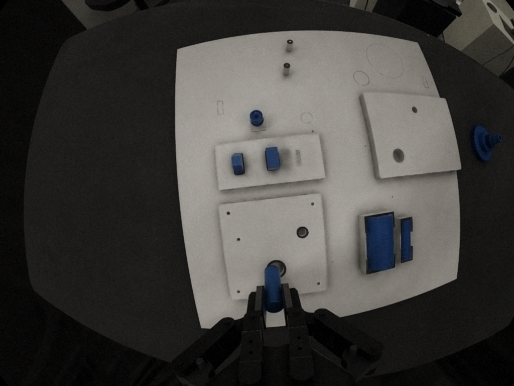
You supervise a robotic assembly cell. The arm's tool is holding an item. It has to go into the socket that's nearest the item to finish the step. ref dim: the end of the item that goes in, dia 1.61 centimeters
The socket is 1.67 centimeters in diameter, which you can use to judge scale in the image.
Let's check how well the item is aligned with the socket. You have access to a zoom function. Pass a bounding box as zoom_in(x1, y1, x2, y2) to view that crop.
zoom_in(230, 240, 330, 340)
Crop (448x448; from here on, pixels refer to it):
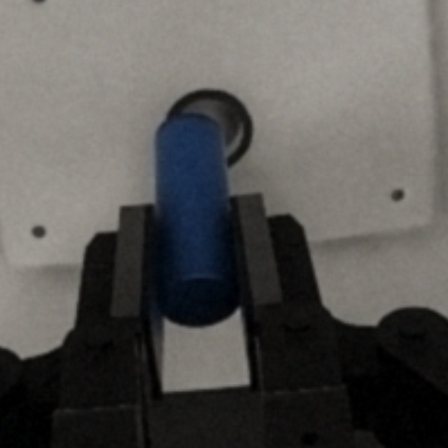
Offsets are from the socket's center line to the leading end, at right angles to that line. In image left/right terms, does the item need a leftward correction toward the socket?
No
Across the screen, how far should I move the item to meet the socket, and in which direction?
4.7 mm to the right
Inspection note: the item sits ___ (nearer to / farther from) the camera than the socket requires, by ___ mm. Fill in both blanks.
Nearer to, 2.9 mm
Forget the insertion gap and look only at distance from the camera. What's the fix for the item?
Move it away from the camera.
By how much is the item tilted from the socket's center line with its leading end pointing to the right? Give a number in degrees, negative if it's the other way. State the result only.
-1
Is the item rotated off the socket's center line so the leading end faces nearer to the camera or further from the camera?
nearer
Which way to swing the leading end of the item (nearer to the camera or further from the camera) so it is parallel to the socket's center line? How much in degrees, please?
further, 21°
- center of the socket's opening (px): [208, 131]
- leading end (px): [188, 138]
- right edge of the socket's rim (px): [243, 129]
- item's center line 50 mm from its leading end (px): [200, 302]
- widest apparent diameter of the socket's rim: 69 px
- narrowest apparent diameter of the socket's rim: 64 px
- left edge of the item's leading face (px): [153, 140]
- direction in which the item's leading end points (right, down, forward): [0.01, -0.33, 0.94]
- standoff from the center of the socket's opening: 0.0123 m
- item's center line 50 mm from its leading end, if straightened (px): [189, 226]
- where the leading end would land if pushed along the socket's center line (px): [188, 121]
